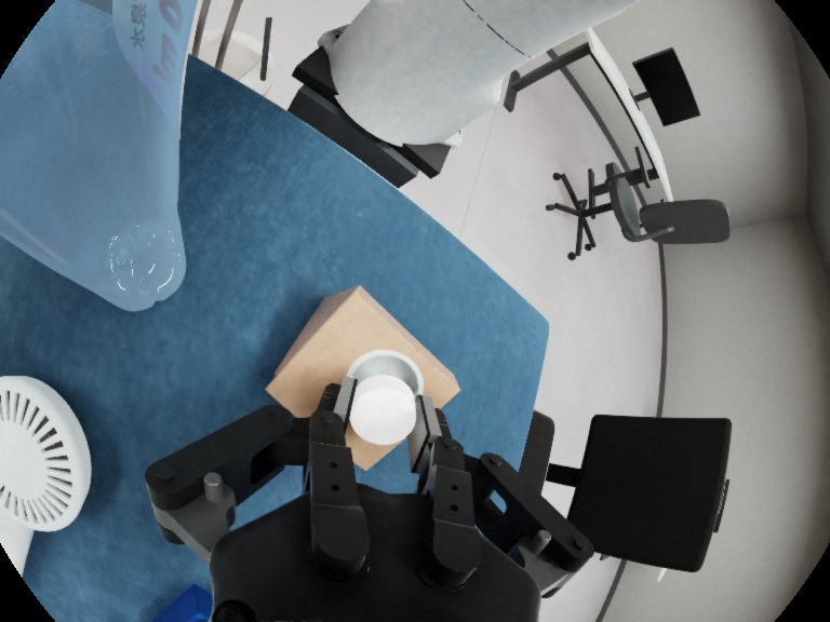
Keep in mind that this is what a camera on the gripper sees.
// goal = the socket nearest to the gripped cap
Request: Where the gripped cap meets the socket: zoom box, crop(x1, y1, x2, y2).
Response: crop(330, 320, 450, 440)
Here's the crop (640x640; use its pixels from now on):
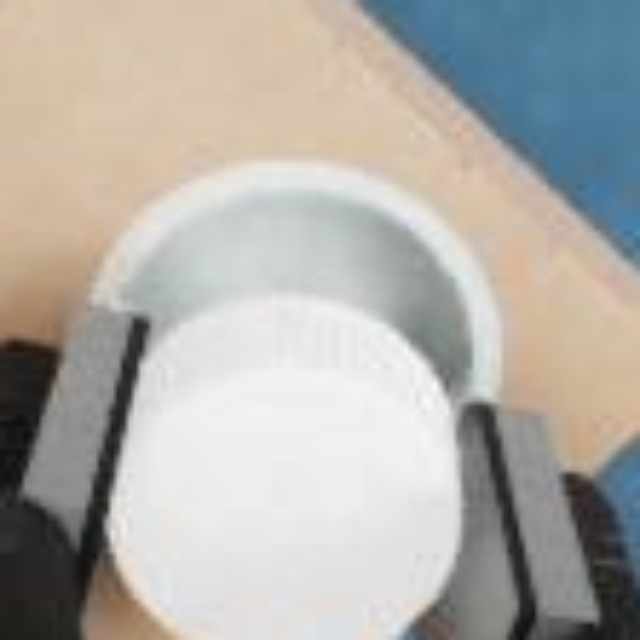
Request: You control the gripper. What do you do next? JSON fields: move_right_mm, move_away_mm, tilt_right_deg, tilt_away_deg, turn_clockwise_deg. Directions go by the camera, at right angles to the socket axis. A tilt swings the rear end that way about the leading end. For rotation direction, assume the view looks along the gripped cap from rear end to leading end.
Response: {"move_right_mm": 0.0, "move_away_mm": -1.7, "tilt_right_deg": -1, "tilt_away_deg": 1, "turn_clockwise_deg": 0}
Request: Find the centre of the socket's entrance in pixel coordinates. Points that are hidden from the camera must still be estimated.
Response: (291, 359)
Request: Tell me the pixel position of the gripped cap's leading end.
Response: (285, 450)
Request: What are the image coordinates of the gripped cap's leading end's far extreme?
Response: (274, 594)
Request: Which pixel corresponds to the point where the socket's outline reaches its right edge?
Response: (472, 372)
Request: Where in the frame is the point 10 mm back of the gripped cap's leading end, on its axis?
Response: (284, 501)
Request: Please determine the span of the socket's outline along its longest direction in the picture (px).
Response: 361
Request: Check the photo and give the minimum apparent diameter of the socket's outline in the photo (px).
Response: 324
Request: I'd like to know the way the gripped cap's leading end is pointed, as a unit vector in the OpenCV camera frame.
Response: [-0.08, -0.19, 0.98]
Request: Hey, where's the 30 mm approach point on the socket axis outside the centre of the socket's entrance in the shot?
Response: (281, 502)
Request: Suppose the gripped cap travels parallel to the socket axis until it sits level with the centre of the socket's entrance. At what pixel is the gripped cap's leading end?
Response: (290, 374)
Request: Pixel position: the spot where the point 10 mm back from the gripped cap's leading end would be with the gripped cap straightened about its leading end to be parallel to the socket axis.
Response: (281, 502)
